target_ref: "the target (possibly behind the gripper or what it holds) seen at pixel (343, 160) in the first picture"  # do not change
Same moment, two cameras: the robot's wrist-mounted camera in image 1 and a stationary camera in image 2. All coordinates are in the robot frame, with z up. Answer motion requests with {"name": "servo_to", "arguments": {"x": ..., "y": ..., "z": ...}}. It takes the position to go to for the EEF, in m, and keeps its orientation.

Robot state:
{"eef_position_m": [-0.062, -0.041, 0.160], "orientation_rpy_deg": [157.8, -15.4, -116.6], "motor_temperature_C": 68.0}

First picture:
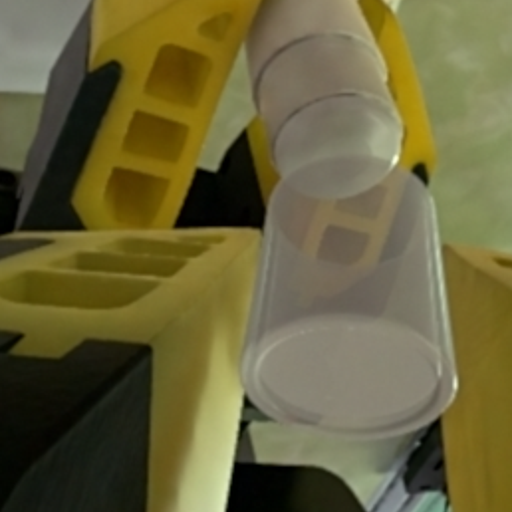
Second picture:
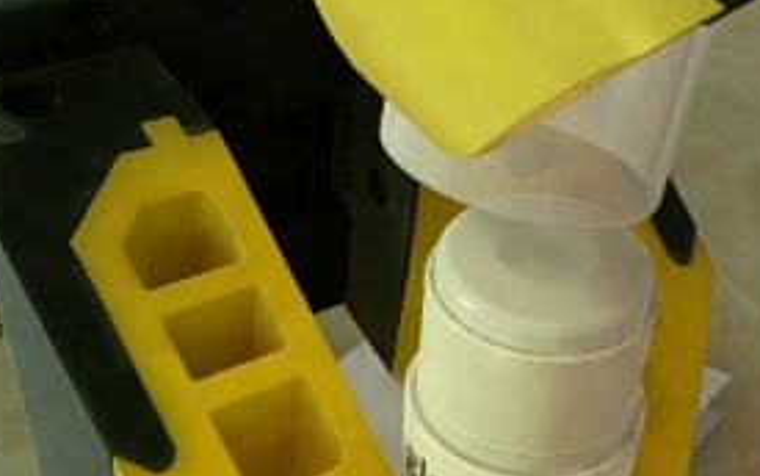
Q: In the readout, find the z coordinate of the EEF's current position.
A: 0.160 m
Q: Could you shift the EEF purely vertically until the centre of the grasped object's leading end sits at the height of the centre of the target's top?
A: {"name": "servo_to", "arguments": {"x": -0.062, "y": -0.041, "z": 0.152}}
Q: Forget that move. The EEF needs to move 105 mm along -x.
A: {"name": "servo_to", "arguments": {"x": -0.167, "y": -0.041, "z": 0.160}}
